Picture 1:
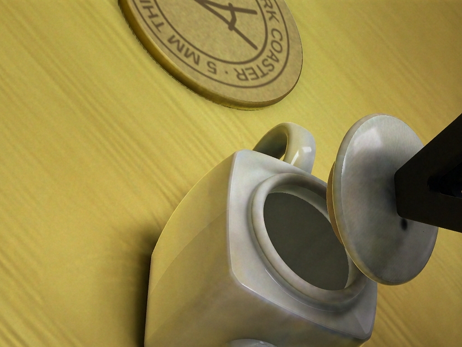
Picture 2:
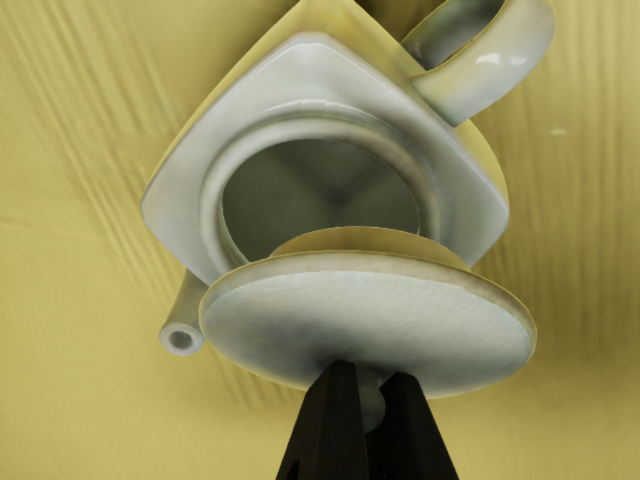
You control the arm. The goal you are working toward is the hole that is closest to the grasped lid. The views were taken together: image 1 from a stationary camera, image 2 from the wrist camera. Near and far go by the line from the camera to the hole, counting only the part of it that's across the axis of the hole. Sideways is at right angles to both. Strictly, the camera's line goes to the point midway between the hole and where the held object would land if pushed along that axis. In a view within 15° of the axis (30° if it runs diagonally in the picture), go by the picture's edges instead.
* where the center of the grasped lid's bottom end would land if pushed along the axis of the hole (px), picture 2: (369, 234)
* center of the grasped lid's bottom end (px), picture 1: (360, 202)
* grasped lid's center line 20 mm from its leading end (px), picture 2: (360, 390)
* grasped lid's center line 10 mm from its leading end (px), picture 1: (385, 199)
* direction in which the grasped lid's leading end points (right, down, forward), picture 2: [0.10, -0.85, 0.51]
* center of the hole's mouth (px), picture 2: (316, 234)
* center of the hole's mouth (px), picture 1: (314, 234)
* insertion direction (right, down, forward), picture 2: [0.09, -0.55, 0.83]
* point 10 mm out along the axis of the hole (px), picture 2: (311, 264)
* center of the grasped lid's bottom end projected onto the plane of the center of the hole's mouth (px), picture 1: (331, 224)
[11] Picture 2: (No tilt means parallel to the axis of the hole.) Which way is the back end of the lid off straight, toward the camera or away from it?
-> Away from the camera, by 25.2°.
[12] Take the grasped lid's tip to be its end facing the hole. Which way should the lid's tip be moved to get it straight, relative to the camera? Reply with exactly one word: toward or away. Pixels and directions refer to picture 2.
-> away
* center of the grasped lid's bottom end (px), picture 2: (367, 280)
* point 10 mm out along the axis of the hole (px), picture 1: (333, 219)
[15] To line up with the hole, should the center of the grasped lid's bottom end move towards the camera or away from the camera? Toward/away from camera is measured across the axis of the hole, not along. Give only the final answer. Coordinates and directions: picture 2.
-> away
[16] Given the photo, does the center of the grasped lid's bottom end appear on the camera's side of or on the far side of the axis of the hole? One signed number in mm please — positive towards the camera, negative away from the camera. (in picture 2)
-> +1.4
